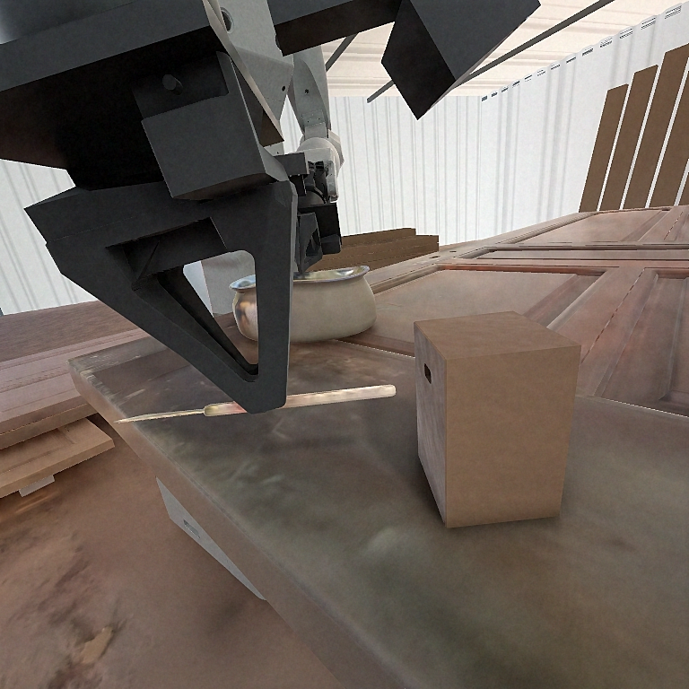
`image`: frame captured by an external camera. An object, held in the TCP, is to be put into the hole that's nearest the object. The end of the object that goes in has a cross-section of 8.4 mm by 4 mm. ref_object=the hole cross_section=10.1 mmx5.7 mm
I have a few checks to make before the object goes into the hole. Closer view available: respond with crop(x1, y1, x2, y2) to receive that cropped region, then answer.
crop(290, 310, 440, 460)
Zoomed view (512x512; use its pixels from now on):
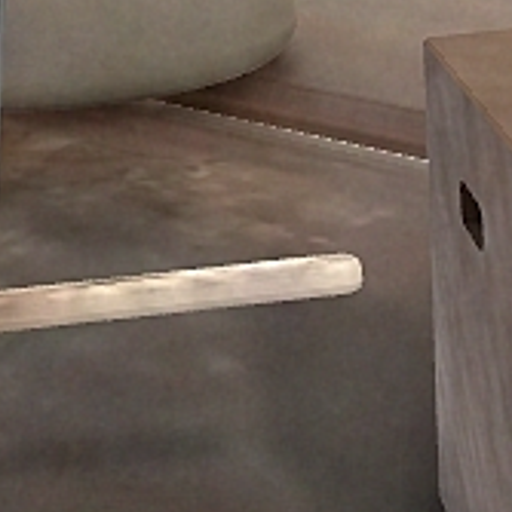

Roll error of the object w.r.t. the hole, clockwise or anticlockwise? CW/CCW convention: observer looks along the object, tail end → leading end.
anticlockwise

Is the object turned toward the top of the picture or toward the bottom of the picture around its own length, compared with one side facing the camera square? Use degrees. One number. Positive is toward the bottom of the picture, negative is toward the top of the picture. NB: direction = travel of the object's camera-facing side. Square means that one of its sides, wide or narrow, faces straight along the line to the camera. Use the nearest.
7

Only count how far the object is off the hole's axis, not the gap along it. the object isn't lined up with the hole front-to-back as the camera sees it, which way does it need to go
forward, toward the camera

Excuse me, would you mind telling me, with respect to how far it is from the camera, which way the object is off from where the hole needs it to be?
Too far from the camera
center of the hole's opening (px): (471, 215)
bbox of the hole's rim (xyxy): [460, 180, 483, 251]
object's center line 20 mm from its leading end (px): (188, 290)
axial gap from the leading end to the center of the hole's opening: 13 mm
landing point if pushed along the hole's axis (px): (472, 259)
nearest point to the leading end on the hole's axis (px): (357, 227)
